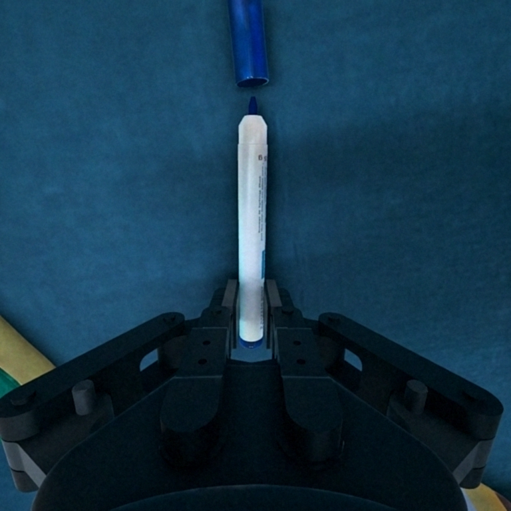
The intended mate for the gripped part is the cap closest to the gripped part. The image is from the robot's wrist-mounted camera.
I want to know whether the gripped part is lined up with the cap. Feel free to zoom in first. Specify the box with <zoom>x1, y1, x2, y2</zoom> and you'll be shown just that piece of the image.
<zoom>170, 70, 300, 200</zoom>
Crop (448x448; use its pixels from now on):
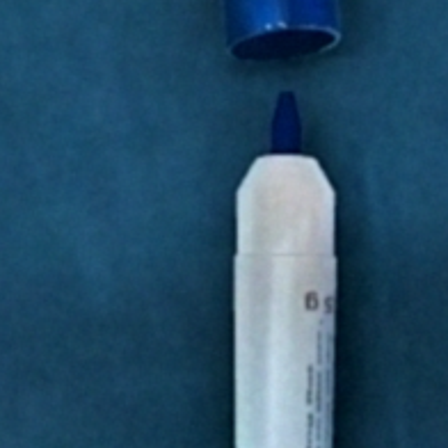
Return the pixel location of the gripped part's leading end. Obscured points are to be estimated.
[286, 92]
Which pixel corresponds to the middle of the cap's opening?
[283, 45]
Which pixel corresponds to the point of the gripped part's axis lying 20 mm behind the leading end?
[285, 256]
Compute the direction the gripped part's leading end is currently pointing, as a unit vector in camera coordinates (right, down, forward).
[0.01, -0.95, -0.32]
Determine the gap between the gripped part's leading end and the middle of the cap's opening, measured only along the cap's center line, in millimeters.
5.5
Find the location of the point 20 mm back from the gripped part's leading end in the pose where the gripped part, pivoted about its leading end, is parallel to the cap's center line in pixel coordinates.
[302, 255]
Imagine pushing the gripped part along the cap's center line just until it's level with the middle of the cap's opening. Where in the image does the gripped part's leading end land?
[281, 45]
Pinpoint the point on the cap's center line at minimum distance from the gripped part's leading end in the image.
[288, 92]
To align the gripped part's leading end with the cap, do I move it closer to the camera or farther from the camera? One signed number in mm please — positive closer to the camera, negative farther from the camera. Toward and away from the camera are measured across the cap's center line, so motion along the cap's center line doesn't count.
-0.1
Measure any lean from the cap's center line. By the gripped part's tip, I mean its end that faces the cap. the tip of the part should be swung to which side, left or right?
left
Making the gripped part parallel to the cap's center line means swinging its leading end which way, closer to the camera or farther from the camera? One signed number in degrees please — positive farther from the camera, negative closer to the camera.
0
